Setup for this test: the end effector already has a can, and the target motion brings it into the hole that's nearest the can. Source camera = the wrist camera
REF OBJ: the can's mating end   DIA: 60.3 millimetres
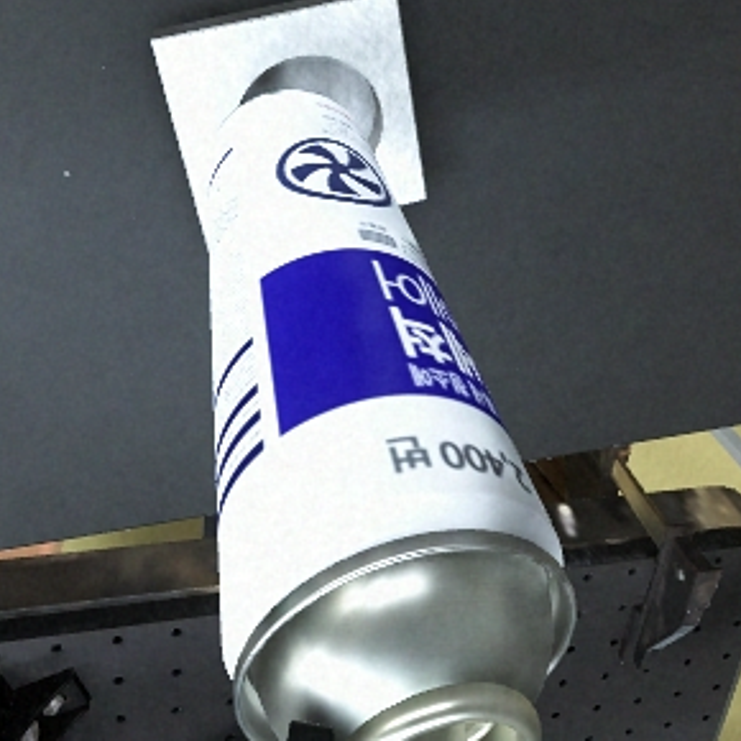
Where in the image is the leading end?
[287, 158]
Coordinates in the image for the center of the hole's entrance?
[309, 127]
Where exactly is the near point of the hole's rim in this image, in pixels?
[287, 59]
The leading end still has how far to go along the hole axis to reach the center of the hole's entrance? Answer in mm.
Can't tell exactly from this far: probably 9 to 40 mm. A closer look would help.
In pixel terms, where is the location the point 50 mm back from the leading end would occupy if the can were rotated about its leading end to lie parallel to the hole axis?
[305, 222]
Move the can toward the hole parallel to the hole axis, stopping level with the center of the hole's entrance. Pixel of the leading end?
[278, 125]
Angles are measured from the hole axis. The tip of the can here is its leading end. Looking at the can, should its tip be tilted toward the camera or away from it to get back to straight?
away
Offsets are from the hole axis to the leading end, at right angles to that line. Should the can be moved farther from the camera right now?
Yes
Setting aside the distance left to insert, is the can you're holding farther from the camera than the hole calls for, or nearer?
Nearer
